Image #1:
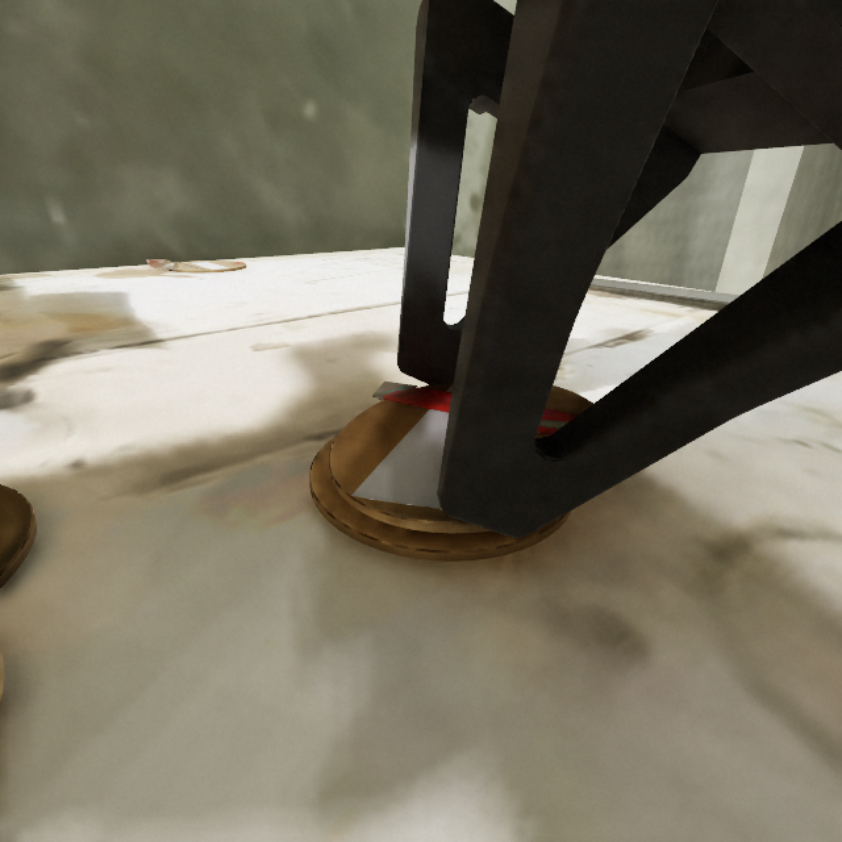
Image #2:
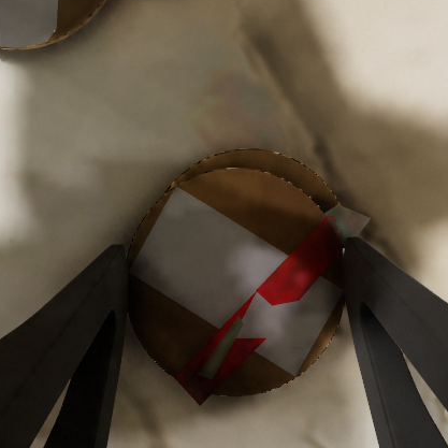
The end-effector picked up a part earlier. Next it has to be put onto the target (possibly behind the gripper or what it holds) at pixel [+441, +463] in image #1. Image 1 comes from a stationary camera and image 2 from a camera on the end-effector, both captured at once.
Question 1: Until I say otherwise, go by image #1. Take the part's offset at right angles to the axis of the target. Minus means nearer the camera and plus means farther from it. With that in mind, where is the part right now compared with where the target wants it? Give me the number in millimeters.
-2.9 mm
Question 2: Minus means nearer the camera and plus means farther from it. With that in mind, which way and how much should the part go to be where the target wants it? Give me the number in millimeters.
+2.9 mm
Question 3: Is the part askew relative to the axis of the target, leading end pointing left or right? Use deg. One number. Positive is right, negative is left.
8
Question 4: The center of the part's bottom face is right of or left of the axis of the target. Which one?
Right
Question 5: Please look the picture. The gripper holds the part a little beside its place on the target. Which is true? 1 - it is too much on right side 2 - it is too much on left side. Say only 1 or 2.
1
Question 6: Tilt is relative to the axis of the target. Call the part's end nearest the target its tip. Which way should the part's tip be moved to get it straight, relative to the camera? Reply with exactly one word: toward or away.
toward
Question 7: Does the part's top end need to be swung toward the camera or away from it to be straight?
The top end needs to be swung away from the camera.
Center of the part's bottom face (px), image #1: (467, 440)
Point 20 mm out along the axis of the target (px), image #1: (445, 375)
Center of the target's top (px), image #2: (249, 251)
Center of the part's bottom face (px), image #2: (236, 277)
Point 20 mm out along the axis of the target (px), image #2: (255, 278)
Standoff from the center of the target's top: 7.3 mm
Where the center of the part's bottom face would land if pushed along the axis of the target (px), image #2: (234, 267)
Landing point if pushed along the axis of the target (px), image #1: (465, 471)
